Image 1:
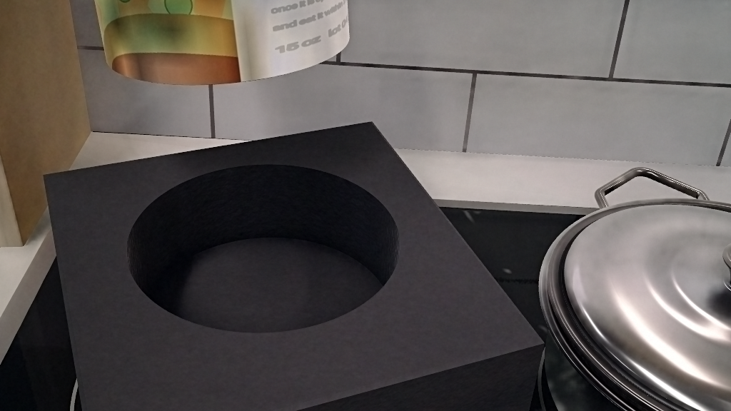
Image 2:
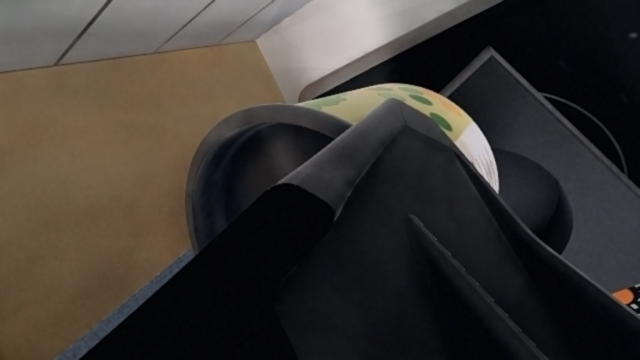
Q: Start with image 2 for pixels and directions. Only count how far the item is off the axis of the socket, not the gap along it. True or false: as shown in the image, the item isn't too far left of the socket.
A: False

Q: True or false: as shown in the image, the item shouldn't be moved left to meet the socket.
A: True

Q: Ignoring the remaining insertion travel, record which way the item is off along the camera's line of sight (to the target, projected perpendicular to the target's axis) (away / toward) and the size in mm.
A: Toward, 28 mm

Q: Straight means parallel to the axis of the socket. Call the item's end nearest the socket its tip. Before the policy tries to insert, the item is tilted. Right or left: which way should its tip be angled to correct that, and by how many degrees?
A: Left, 9 degrees

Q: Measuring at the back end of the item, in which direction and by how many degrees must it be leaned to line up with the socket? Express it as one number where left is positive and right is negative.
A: -9°

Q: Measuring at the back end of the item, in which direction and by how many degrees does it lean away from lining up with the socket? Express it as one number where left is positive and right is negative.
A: +9°

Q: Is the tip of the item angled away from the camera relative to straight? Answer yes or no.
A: yes

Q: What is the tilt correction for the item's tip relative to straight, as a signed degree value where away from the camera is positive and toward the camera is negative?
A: -4°
